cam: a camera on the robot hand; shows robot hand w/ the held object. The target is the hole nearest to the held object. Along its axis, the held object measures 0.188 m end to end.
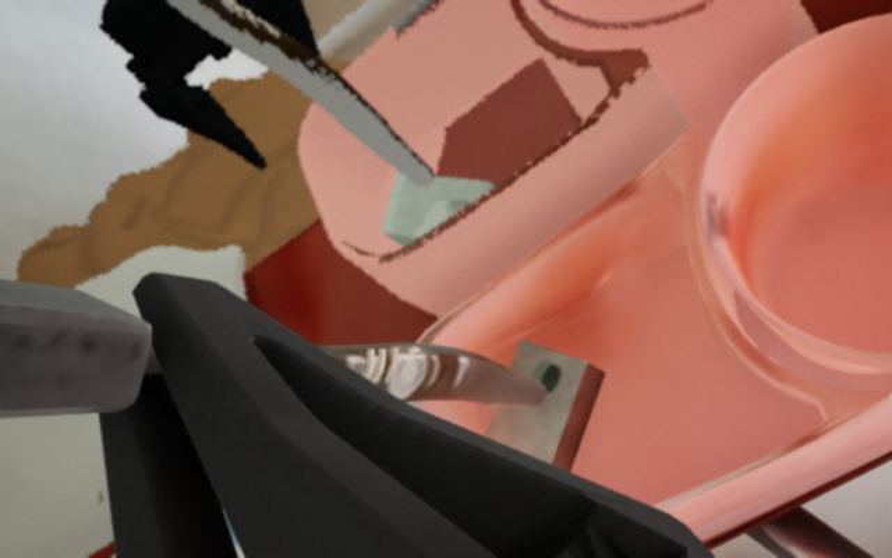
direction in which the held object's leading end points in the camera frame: [0.39, 0.17, 0.91]

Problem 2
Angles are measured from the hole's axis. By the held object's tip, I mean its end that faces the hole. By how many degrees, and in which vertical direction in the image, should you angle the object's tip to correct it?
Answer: 4° down

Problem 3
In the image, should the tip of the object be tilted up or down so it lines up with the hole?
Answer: down

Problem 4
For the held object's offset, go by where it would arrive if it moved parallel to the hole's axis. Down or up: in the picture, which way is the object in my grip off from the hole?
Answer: down
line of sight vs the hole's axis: 18°
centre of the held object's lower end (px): [535, 393]
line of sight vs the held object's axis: 16°
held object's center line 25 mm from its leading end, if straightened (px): [508, 384]
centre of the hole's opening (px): [545, 376]

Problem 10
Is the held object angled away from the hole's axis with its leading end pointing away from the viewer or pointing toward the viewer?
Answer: away

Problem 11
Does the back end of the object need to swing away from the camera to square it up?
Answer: Yes
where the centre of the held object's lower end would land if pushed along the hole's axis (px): [551, 398]

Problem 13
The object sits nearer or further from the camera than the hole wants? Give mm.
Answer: Nearer, 4.5 mm.

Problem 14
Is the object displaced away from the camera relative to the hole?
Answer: No
